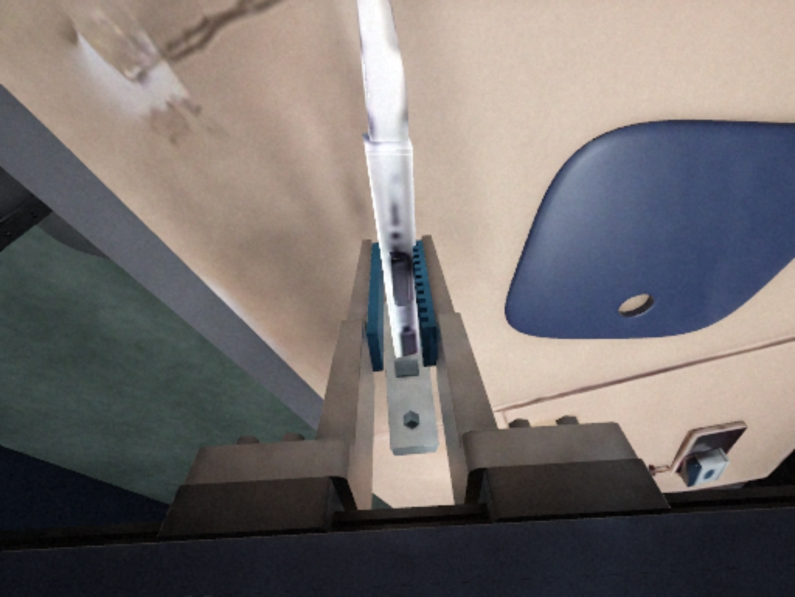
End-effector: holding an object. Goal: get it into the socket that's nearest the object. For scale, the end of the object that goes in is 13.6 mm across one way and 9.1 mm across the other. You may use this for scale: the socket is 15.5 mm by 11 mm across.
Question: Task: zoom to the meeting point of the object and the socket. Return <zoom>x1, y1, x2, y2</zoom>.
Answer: <zoom>320, 260, 480, 420</zoom>
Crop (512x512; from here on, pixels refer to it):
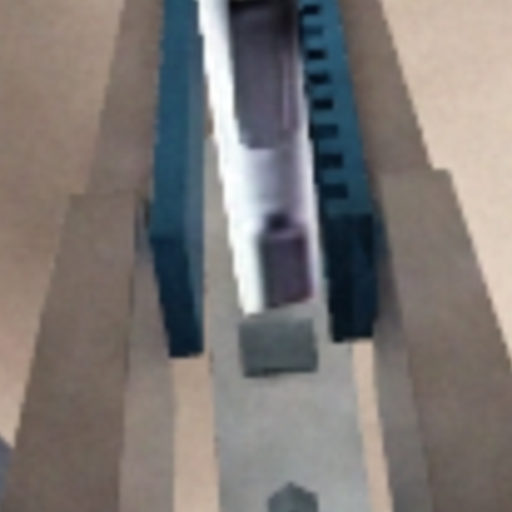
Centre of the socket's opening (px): x=277, y=347
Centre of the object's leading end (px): x=277, y=288
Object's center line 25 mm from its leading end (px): x=271, y=214
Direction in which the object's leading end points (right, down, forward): [0.06, 0.59, 0.80]
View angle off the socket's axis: 18°

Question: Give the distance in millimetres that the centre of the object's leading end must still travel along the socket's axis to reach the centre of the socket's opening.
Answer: Can't tell exactly at this size: roughly 20 to 44 mm. A closer look would settle it.
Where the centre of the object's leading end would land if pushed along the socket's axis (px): x=281, y=344
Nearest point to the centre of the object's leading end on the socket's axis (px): x=273, y=293

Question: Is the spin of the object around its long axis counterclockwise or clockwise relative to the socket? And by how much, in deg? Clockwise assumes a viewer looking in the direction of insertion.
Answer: 6° counterclockwise

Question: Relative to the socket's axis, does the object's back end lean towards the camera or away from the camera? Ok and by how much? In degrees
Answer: 7° away
